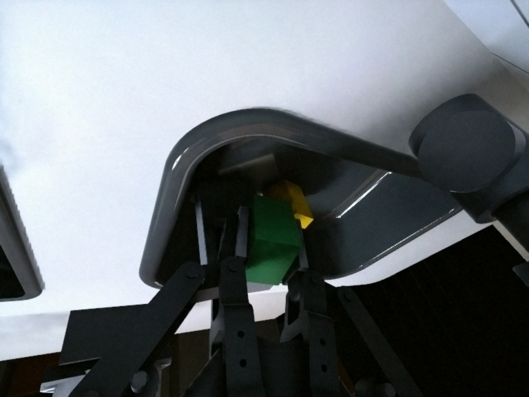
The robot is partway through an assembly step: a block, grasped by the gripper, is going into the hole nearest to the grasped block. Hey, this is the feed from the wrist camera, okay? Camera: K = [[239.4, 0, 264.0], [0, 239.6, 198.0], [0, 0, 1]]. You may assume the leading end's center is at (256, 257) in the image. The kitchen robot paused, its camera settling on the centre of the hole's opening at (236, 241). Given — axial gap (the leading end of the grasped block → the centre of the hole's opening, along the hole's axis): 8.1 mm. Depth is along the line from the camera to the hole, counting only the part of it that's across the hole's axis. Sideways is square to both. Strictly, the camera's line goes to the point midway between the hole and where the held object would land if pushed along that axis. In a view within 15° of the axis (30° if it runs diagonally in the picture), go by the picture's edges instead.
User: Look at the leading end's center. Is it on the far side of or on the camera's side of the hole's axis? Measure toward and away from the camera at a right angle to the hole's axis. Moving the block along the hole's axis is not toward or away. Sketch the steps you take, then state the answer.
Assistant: Leading end at (256, 257), hole at (236, 241)
Gap along the axis ≈ 8.1 mm
Pushed straight in, it lands at (253, 263)
Its miss has a component of 10.0 px towards the camera
Scale that way ≈ 1.25 px/mm
Offset = 10.0 / 1.25 = 8.0 mm
Answer: Camera's side
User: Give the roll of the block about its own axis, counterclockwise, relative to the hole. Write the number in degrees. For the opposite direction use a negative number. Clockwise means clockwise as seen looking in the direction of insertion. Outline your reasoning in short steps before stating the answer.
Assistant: Across its leading end, its midline runs from (237, 254) to (275, 260)
Matched to the hole, that would run from (238, 258) to (274, 256)
So it's rolled about 14° clockwise
Answer: -14
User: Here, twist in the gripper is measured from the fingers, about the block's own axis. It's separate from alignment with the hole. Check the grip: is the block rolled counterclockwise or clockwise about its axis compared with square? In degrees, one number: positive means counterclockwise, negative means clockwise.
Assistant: 1
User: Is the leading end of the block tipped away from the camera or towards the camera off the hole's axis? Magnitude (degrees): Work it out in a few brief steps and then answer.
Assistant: If it were straight, the block would be seen about 32° from end-on
It's seen about 43° from end-on
Its tail end leans 43 - 32 = 11° away from the camera, so its leading end points towards the camera
Answer: Towards, 11 degrees
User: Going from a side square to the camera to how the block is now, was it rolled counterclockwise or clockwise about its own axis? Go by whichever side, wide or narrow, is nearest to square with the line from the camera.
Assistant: Counterclockwise
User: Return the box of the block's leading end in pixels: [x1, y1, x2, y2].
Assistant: [237, 233, 278, 286]
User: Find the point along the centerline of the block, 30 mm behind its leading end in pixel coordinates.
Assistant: (271, 225)
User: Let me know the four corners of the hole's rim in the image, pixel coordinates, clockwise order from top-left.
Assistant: (212, 218), (249, 217), (261, 266), (220, 271)
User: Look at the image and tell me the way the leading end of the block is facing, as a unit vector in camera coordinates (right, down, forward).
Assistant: [-0.32, 0.77, 0.56]
